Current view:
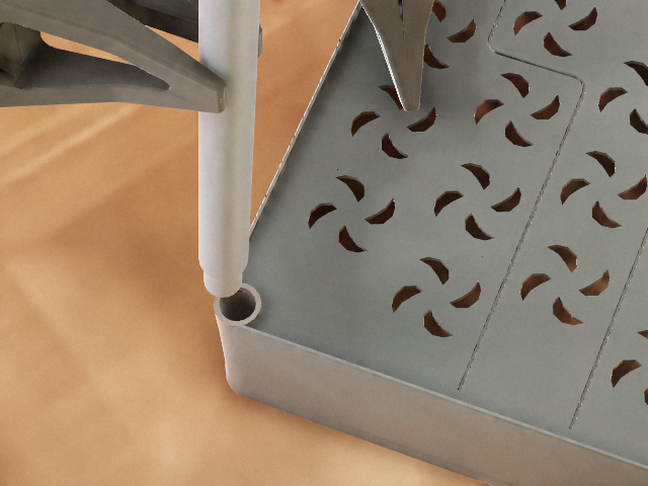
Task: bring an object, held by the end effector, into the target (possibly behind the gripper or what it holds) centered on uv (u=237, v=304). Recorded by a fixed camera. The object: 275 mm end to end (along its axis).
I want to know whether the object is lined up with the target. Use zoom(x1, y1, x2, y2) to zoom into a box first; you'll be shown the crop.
zoom(90, 200, 330, 440)
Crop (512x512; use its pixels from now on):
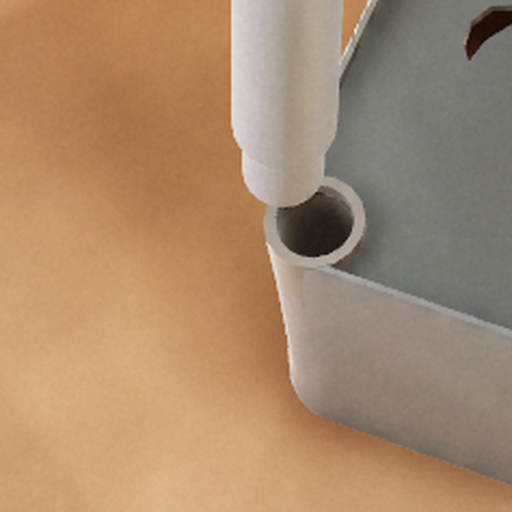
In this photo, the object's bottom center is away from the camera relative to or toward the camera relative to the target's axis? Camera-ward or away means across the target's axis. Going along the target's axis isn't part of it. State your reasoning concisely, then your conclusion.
Bottom at [283, 169], target at [314, 221]
Gap along the axis ≈ 37.0 mm
Pushed straight in, it lands at [307, 272]
Its miss has a component of 48.3 px toward the camera
Scale that way ≈ 5.55 px/mm
Offset = 48.3 / 5.55 = 8.7 mm
Answer: Toward
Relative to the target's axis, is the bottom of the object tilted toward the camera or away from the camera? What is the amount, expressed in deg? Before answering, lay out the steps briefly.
Bottom at [283, 169]
50 mm back along its center line: [286, 30]
If it were straight, that would be at [246, 16]
The difference has a component of 21.5 px toward the camera
At about 6.01 px/mm, that's 21.5 / 6.01 = 3.6 mm
Its tail end leans asin(3.6 / 50) = 4° that way, so its bottom points away from the camera
Answer: Away, 4°
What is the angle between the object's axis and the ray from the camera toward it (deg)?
24°
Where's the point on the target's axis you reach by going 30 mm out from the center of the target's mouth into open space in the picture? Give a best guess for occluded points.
[295, 137]
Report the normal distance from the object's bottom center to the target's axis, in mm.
9.2 mm
